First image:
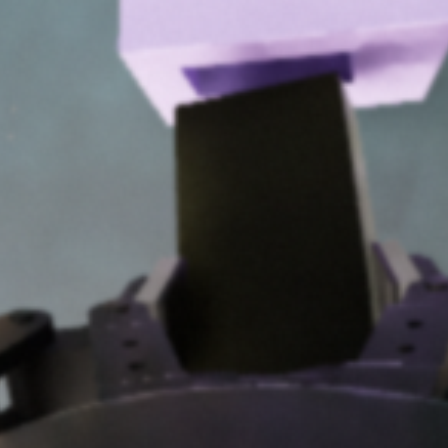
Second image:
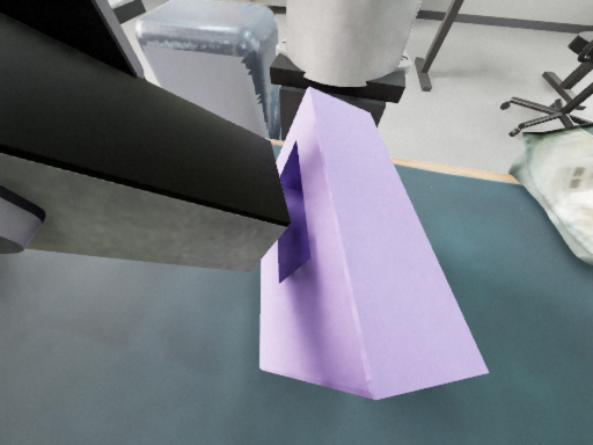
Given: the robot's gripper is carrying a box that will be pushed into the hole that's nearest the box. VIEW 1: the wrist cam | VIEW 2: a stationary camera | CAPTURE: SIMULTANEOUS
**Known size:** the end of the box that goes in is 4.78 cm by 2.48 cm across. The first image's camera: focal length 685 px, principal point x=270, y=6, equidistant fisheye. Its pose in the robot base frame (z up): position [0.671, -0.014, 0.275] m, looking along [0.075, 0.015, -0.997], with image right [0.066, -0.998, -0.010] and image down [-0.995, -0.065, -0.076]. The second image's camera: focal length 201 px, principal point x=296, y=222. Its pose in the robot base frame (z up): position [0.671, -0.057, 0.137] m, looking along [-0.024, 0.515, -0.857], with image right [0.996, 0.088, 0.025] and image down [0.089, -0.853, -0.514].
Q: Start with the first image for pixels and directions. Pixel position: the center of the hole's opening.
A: x=271, y=76
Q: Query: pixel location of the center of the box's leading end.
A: x=267, y=107
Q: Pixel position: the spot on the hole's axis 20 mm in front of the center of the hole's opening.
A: x=278, y=141
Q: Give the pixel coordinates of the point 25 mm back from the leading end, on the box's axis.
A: x=273, y=188
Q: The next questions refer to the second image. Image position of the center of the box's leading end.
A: x=263, y=199
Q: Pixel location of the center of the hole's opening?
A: x=287, y=209
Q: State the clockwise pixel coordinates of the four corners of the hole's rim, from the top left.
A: x=296, y=138, x=310, y=258, x=278, y=284, x=275, y=183
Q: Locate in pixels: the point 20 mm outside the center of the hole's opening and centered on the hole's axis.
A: x=234, y=200
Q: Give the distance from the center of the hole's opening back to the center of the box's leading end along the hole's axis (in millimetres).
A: 9.9
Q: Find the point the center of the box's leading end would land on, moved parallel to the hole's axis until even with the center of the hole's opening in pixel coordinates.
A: x=288, y=203
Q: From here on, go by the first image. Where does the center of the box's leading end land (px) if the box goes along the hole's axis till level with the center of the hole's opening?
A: x=264, y=75
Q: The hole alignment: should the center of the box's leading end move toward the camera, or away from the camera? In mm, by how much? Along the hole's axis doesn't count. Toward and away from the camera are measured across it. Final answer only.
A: 0.7 mm away
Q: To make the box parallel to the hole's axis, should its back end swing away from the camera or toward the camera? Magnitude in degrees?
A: 11° away
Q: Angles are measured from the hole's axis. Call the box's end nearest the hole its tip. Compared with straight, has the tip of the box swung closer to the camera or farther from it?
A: farther
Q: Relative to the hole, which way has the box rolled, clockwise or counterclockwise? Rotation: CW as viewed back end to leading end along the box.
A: Counterclockwise
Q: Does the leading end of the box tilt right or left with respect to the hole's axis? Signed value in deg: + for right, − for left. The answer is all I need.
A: +1
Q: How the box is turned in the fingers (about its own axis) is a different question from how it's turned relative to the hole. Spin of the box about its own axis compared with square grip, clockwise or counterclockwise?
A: Counterclockwise
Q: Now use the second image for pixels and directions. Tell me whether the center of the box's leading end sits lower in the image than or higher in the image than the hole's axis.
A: Higher
